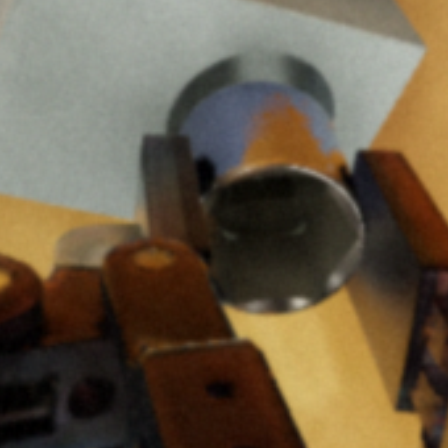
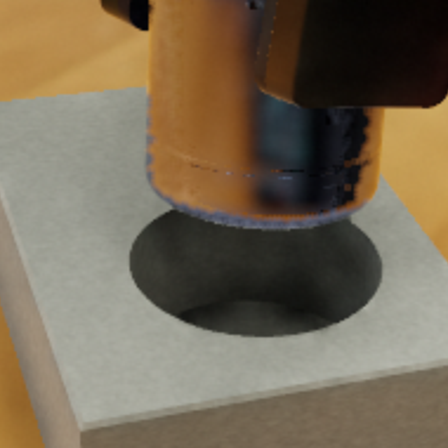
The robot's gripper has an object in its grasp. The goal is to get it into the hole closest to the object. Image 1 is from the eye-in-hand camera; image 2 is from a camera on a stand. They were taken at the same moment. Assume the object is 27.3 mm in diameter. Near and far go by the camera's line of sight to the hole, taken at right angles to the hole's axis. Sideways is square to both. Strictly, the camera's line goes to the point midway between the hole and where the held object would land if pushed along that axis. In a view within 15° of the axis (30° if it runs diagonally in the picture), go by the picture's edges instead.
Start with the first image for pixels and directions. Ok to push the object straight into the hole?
Not yet. Swing the object's tail end 5° right and 10° away from the camera, pivoting on its leading end. Shift the object 0.0017 m away from the camera. Then guide it straight in.
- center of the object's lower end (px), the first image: (254, 147)
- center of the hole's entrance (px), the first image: (250, 124)
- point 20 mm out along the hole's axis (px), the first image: (279, 197)
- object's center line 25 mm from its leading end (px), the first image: (272, 232)
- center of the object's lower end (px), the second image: (261, 191)
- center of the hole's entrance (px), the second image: (256, 260)
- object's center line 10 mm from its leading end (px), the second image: (266, 110)
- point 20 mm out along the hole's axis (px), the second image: (264, 112)
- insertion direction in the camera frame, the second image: [-0.07, 0.85, 0.52]
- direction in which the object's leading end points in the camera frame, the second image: [-0.07, 0.94, 0.35]
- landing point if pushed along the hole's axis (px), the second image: (257, 251)
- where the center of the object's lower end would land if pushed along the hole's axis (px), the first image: (243, 118)
